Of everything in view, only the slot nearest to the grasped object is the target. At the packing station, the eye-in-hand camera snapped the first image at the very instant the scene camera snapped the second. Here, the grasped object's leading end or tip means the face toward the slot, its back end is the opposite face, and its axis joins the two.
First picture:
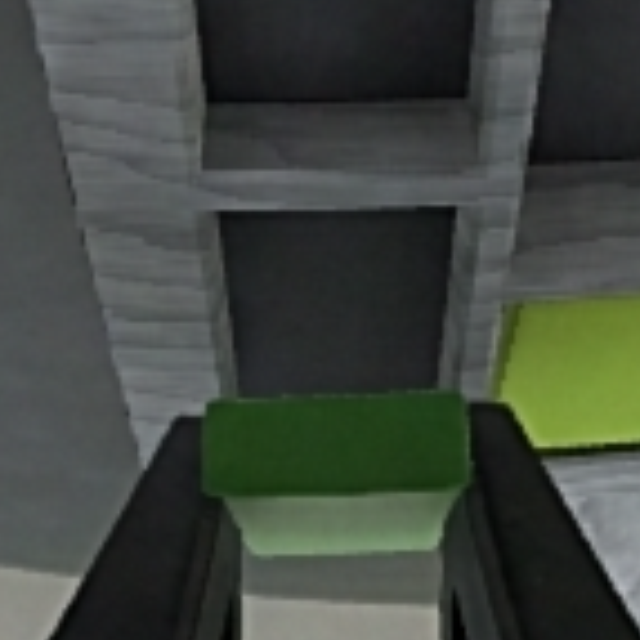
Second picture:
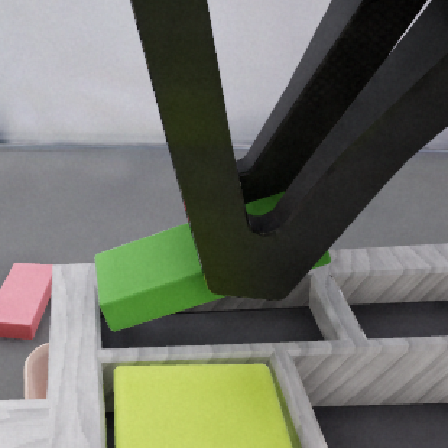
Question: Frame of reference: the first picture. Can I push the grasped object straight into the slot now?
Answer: No. Tilt the grasped object's back end 18 deg toward the camera, pivoting on its leading end. Then guide it straight in.

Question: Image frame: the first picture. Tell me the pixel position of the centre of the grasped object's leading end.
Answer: (338, 447)

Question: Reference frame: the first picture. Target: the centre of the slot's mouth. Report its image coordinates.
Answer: (340, 366)

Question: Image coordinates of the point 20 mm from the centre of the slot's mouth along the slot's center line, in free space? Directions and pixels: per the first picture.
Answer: (345, 561)

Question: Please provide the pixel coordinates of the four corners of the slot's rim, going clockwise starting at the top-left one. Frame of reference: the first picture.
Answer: (201, 214), (479, 209), (441, 473), (236, 477)

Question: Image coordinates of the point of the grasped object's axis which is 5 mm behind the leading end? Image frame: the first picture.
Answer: (341, 501)

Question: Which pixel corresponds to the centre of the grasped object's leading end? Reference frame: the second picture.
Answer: (209, 273)

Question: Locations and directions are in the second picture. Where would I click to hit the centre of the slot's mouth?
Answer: (209, 310)

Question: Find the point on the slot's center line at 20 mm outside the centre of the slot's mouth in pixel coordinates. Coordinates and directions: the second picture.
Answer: (209, 225)

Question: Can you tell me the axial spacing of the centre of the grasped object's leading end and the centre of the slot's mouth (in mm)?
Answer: 9 mm

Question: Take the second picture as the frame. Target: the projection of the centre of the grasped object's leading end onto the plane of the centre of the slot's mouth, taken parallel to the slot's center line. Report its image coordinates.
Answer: (209, 309)

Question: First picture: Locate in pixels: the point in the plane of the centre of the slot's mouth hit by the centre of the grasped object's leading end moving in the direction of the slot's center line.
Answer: (336, 366)

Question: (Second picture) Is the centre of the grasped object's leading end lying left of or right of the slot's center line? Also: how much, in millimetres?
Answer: 0 mm
